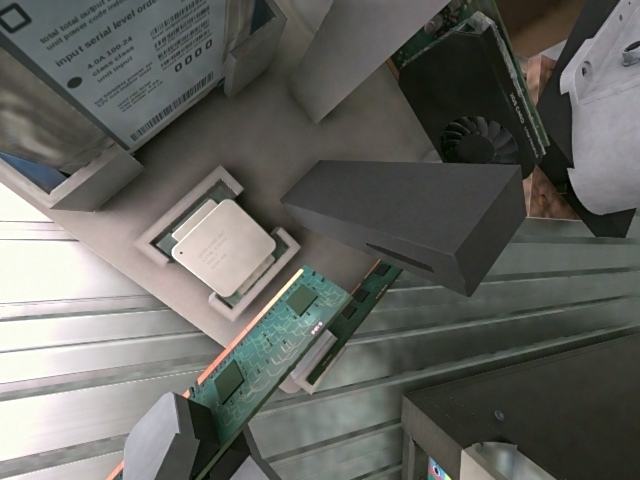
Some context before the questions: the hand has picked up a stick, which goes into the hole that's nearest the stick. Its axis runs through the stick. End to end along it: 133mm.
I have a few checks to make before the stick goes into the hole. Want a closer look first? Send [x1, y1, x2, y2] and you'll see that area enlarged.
[130, 90, 470, 430]
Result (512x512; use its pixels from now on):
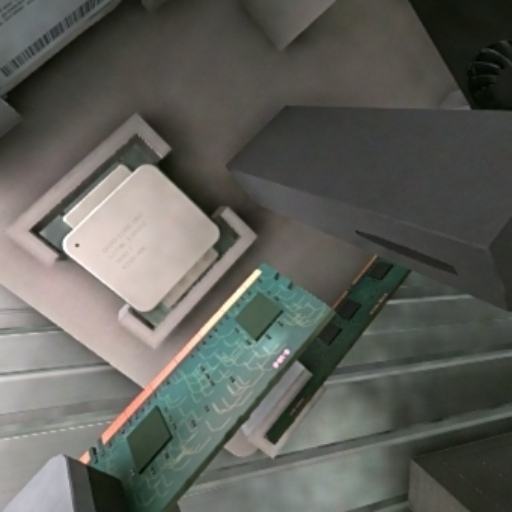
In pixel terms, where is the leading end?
[295, 284]
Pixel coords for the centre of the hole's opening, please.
[399, 249]
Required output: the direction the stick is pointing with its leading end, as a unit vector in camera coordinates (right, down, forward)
[0.67, -0.71, 0.22]
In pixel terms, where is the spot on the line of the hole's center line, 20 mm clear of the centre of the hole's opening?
[351, 309]
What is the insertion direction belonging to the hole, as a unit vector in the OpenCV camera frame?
[0.66, -0.72, 0.22]
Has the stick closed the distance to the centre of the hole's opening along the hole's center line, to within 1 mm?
No
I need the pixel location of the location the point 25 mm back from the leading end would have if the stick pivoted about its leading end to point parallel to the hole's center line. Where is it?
[225, 364]
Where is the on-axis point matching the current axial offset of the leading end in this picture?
[340, 323]
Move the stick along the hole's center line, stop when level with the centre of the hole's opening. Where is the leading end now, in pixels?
[355, 214]
